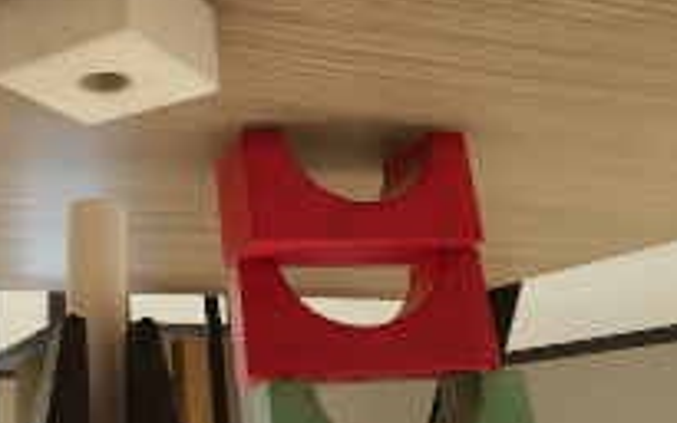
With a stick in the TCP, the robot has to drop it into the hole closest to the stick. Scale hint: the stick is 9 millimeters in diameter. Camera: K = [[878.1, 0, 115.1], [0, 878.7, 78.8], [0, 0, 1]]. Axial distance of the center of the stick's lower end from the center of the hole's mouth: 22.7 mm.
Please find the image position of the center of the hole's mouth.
(105, 85)
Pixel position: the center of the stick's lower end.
(96, 205)
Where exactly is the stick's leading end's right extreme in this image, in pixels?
(125, 205)
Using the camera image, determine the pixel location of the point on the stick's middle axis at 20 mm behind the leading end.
(95, 338)
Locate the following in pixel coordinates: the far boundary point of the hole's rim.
(105, 95)
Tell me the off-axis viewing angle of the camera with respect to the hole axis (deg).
67.1
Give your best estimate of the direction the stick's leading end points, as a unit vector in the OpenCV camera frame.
[0.00, -0.92, 0.39]
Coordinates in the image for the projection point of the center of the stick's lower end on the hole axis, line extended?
(109, 214)
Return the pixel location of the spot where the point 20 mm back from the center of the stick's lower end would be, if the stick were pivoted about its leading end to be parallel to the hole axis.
(100, 338)
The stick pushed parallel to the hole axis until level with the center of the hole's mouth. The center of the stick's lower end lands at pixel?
(93, 71)
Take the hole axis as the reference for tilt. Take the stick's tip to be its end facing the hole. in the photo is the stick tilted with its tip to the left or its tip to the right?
right
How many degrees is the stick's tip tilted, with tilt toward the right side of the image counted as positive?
2.0°
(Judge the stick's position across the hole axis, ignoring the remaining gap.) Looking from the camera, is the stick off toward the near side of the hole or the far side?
Near side
